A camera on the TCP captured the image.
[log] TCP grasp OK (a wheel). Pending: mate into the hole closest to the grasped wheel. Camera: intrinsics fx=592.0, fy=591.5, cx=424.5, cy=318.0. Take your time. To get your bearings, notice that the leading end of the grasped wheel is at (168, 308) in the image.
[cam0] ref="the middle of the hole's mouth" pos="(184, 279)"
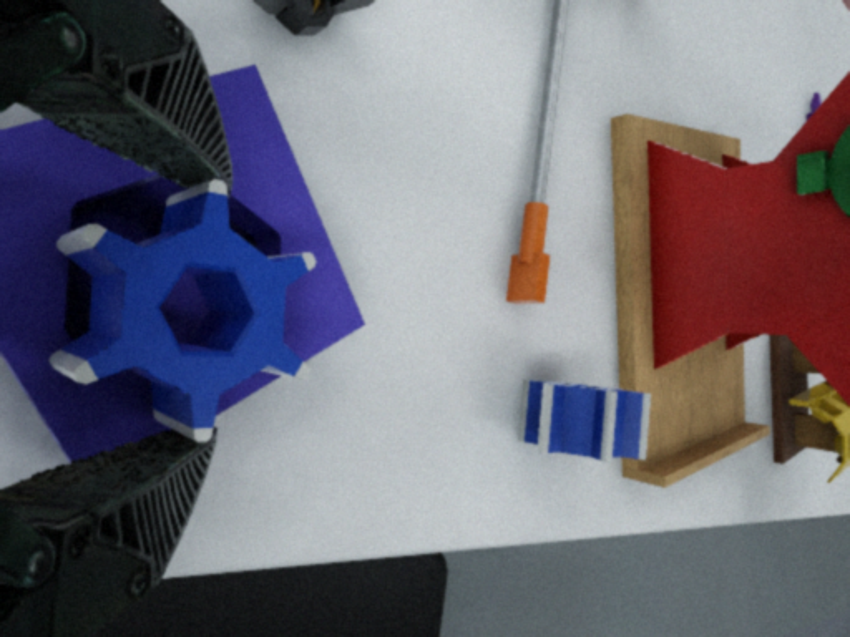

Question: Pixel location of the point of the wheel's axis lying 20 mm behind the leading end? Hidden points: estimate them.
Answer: (189, 309)

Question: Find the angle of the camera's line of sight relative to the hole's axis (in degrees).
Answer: 17

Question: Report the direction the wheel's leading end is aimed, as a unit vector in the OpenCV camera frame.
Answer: [-0.65, -0.03, 0.76]

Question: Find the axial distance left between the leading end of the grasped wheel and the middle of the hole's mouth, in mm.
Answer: 2

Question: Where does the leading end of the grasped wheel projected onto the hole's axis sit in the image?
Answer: (186, 278)

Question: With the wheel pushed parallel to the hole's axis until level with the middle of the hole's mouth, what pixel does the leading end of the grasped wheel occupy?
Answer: (166, 308)

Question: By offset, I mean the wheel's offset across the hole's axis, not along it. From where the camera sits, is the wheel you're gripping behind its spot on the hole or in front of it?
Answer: In front

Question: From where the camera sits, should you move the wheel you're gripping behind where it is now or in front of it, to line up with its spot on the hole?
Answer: Behind

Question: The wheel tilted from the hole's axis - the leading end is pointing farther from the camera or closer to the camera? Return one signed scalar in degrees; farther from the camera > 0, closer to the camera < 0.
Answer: -1
